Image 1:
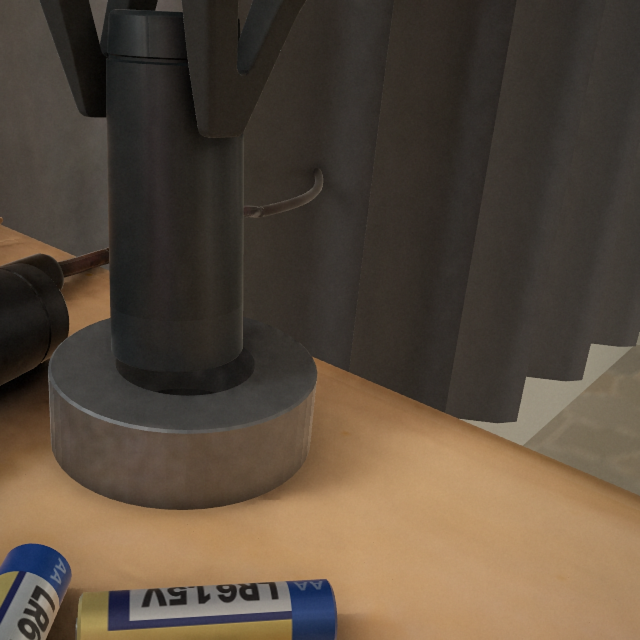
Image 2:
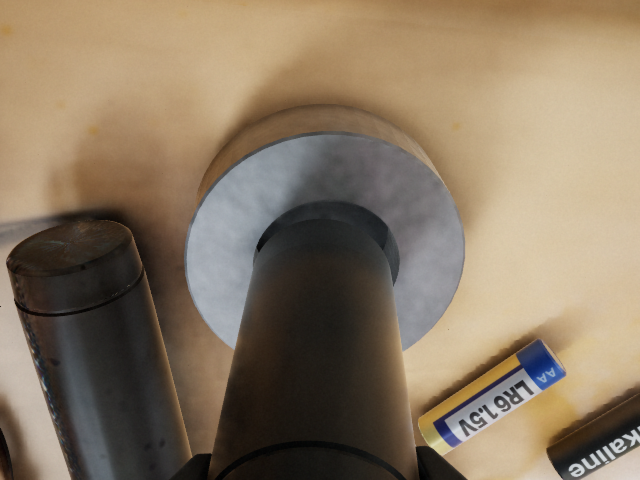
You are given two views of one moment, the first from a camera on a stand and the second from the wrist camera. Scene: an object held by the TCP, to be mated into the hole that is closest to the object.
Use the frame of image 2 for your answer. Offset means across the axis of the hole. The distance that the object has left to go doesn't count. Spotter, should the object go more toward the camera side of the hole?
Yes

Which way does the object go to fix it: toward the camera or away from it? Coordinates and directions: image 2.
Toward the camera, 1.6 mm.

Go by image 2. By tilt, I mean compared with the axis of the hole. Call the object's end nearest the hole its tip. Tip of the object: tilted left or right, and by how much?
Right by 5°

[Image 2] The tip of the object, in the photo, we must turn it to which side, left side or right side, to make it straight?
left

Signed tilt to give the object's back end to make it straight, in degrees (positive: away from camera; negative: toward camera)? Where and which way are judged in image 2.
+4°

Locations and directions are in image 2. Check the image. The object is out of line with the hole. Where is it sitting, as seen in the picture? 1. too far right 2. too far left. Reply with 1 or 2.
2

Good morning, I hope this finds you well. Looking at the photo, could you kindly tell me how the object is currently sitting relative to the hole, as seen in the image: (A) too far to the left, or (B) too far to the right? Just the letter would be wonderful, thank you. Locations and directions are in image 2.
A

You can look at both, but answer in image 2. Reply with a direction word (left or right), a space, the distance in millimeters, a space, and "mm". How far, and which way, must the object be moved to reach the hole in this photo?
right 1.8 mm
